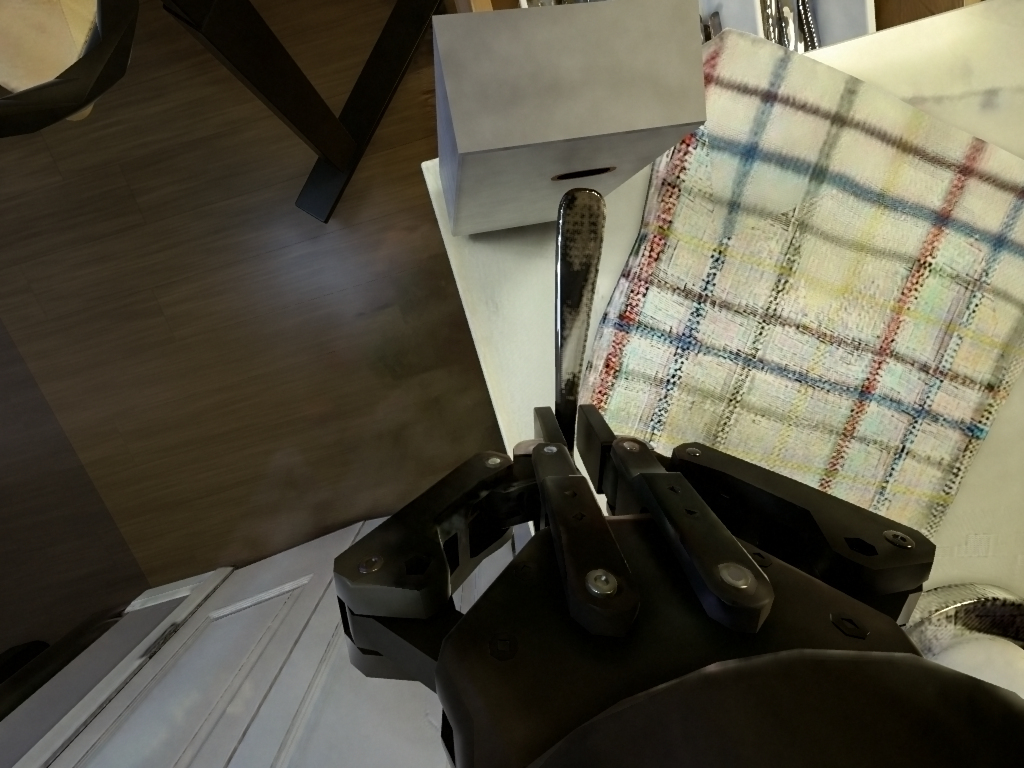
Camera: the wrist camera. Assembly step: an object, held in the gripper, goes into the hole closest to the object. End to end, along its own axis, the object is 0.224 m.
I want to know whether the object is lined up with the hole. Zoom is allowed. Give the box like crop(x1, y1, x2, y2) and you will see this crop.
crop(420, 90, 720, 390)
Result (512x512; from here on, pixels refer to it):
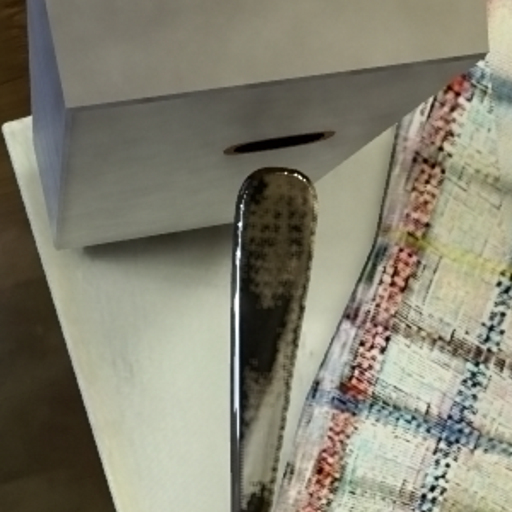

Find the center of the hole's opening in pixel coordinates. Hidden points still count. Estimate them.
(279, 143)

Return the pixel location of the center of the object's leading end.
(280, 167)

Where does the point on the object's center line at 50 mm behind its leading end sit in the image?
(261, 396)

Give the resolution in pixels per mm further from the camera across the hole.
1.3

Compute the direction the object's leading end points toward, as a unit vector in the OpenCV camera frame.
[0.05, -0.96, -0.26]

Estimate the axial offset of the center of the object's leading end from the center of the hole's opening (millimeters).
5.3 mm

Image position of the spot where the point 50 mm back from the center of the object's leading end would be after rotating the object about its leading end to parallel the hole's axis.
(310, 393)

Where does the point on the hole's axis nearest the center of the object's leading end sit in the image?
(282, 168)

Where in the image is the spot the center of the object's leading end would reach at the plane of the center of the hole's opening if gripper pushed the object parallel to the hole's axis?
(277, 141)

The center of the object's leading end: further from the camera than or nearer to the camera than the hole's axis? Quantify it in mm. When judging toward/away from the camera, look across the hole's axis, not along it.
nearer, 1.8 mm

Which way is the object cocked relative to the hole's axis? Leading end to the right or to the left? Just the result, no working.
right

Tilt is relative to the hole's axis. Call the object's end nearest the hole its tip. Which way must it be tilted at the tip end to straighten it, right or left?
left

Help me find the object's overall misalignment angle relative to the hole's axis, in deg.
13°
